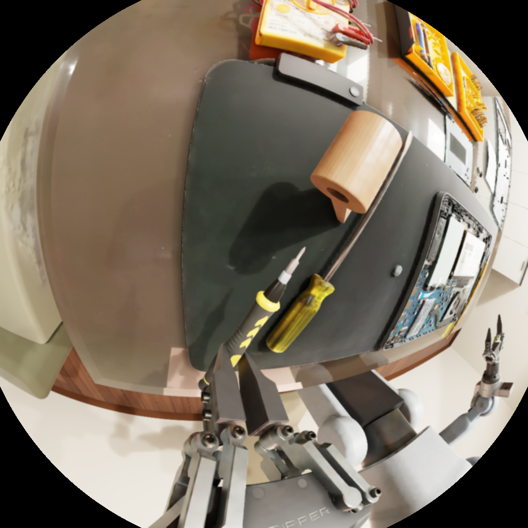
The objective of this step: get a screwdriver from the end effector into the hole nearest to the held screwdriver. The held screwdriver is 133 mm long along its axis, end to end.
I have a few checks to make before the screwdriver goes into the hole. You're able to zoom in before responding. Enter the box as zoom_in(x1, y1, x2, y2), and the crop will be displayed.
zoom_in(240, 150, 400, 310)
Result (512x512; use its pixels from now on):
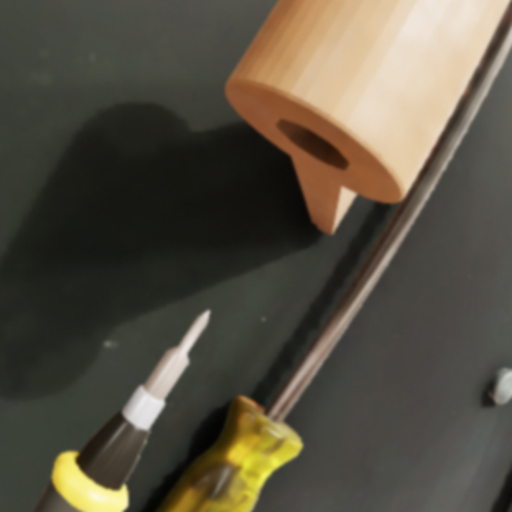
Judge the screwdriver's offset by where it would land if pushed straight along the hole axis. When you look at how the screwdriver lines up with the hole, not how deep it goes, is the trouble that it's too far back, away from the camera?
Yes
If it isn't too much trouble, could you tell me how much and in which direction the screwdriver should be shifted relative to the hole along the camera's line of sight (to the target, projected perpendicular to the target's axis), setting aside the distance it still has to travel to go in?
1.8 mm toward the camera
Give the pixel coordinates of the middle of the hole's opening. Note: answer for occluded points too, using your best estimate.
(312, 144)
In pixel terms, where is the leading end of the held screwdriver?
(208, 310)
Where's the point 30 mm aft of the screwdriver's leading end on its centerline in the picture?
(109, 457)
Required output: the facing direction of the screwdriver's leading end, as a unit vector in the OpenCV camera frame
[0.52, -0.81, -0.26]
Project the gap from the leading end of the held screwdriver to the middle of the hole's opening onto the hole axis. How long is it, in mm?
31.4 mm
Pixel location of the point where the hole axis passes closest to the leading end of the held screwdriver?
(208, 310)
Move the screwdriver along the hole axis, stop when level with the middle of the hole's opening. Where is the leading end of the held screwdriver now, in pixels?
(311, 147)
